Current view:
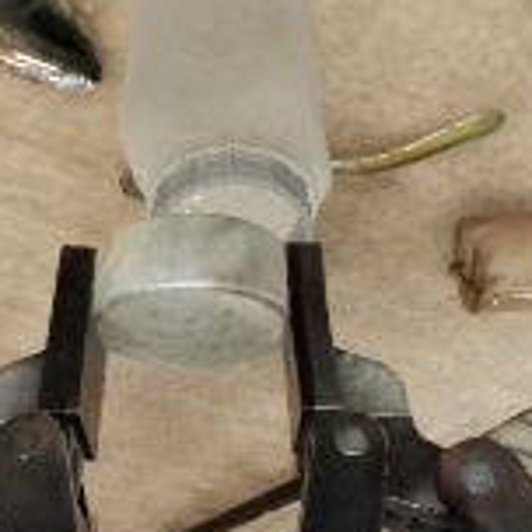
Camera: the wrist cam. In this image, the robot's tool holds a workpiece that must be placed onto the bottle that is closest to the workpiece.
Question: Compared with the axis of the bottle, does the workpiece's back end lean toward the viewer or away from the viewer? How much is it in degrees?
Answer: 10° away

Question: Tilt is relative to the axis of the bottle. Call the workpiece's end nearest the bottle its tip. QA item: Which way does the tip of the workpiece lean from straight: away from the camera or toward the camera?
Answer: The tip leans 10° toward the camera.

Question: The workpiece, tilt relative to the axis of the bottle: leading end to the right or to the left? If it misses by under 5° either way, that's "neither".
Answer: neither

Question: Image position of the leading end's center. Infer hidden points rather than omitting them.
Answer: [192, 265]

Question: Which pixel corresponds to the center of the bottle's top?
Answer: [232, 238]

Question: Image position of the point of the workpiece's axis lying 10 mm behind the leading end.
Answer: [192, 308]

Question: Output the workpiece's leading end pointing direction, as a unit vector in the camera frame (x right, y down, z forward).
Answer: [-0.02, -0.88, 0.47]

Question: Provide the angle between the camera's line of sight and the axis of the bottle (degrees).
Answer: 47

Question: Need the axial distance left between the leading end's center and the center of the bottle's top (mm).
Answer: 7.9

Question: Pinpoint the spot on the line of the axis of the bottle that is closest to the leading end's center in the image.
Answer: [233, 266]

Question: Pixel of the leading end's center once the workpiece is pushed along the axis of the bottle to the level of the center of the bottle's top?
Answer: [192, 237]

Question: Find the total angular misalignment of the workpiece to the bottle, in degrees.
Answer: 10
